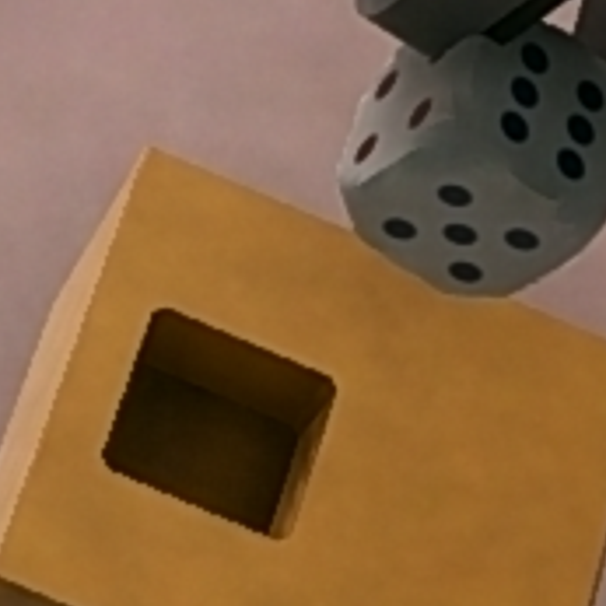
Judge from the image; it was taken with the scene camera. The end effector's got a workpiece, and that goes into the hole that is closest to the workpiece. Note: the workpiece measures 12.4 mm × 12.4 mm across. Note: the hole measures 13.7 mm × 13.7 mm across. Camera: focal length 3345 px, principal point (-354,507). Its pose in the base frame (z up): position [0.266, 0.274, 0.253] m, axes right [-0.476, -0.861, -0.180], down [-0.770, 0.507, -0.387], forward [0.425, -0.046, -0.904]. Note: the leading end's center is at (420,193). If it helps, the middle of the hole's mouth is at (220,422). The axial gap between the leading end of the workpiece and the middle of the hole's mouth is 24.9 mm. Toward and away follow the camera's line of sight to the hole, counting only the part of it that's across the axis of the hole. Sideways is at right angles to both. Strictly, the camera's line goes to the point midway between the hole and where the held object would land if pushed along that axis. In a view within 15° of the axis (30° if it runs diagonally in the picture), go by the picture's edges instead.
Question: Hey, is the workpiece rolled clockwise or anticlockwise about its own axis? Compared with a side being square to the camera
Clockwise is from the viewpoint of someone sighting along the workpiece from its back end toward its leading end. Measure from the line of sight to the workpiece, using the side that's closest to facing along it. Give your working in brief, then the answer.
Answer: Across its leading end, its midline runs from (340,141) to (499,245)
Square to the camera, that would run from (365,108) to (474,279)
So it's rolled about 32° anticlockwise
=> Anticlockwise
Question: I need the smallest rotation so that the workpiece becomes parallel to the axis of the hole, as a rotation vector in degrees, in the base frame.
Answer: [-11, 12, 3]
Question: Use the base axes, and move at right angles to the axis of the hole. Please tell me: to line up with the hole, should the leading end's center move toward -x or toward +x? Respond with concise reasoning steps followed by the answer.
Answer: Move to the right ≈ -1.5 mm, along [-0.89, -0.38, -0.26]
Move further from the camera ≈ -5.6 mm, along [0.44, -0.86, -0.24]
x: -1.5 × -0.89 + -5.6 × 0.44 = -1.1 mm
=> -x
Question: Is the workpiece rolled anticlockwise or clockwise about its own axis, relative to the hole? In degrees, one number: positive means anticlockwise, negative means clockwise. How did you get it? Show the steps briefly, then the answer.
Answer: Across its leading end, its midline runs from (340,141) to (499,245)
Matched to the hole, that would run from (340,141) to (499,245)
So it's rolled about 0°
=> 0
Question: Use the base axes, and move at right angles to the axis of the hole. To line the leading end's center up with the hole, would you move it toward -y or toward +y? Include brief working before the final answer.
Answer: Move to the right ≈ -1.5 mm, along [-0.89, -0.38, -0.26]
Move further from the camera ≈ -5.6 mm, along [0.44, -0.86, -0.24]
y: -1.5 × -0.38 + -5.6 × -0.86 = 5.4 mm
=> +y
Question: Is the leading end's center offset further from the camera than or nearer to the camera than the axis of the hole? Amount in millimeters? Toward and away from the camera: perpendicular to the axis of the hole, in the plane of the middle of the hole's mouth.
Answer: 5.6 mm further
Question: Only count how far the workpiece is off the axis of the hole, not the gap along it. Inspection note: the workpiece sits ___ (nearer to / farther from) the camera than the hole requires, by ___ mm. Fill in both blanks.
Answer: Farther from, 5.6 mm
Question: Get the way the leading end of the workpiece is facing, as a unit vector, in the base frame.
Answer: [0.33, 0.48, -0.82]
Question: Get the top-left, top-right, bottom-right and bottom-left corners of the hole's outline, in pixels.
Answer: (155,302), (340,380), (288,545), (98,465)
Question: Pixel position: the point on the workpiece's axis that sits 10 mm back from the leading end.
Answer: (525,127)
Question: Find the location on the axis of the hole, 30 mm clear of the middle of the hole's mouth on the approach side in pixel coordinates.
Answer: (386,195)
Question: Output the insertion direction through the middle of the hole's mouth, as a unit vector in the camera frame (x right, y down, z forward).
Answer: [-0.17, 0.43, 0.89]
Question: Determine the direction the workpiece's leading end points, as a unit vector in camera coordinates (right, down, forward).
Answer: [-0.42, 0.31, 0.85]
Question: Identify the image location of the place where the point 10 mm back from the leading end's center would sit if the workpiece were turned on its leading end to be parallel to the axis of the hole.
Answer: (485,106)
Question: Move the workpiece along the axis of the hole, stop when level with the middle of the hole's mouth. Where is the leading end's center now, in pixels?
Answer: (280,380)
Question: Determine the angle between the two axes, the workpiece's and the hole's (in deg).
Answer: 16
